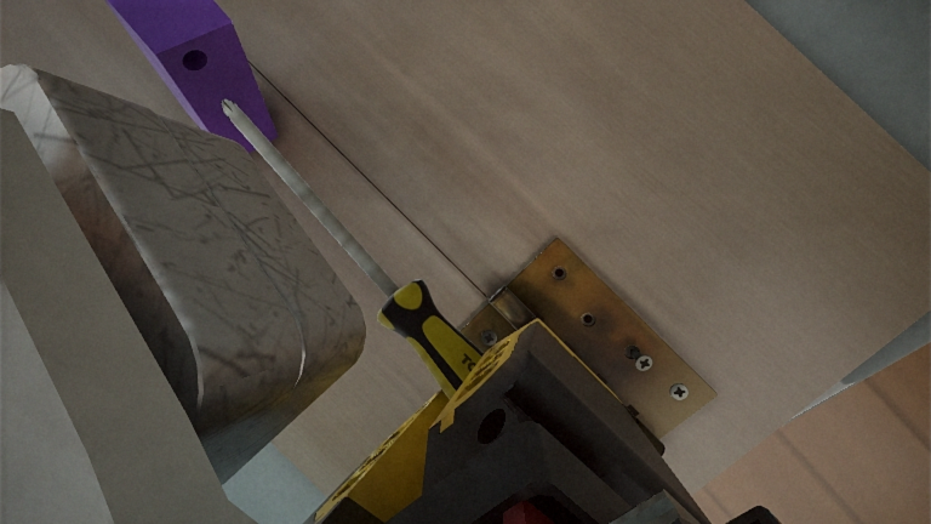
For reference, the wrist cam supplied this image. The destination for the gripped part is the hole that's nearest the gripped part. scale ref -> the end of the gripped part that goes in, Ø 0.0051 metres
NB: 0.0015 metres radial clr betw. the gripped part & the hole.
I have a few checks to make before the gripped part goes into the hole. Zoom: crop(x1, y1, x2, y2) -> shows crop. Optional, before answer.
crop(150, 30, 290, 170)
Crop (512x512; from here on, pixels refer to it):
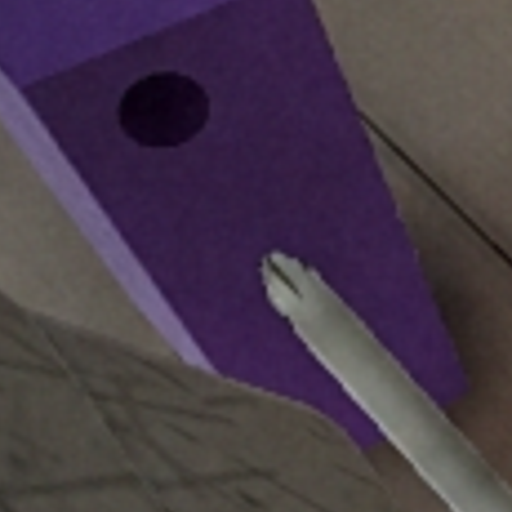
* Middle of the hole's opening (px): (164, 111)
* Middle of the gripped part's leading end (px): (268, 258)
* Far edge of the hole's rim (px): (189, 140)
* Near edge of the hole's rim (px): (137, 79)
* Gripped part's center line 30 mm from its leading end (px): (473, 490)
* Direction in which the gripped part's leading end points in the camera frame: [-0.67, -0.75, 0.03]
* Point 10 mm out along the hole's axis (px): (231, 187)
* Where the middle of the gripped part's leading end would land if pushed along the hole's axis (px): (160, 135)
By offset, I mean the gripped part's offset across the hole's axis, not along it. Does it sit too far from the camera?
Yes.
